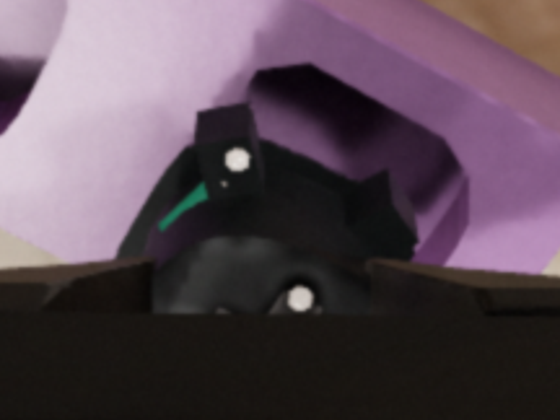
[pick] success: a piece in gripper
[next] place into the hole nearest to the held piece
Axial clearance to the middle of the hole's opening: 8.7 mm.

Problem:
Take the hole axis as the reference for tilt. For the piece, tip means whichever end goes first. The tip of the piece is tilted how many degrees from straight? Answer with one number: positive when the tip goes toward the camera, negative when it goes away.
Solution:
+1.7°
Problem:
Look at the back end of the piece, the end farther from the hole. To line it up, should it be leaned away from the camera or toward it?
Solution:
Toward it
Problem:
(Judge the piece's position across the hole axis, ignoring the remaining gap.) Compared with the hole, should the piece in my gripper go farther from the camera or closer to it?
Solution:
It should go closer to the camera.
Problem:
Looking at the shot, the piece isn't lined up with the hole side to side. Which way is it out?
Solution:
Left
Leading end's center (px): (267, 246)
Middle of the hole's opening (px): (323, 213)
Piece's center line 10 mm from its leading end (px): (267, 292)
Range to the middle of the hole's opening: 19.3 cm
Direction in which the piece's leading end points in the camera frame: [0.00, -0.48, 0.88]
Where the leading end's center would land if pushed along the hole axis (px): (275, 212)
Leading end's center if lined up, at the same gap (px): (318, 247)
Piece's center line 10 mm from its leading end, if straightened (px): (258, 289)
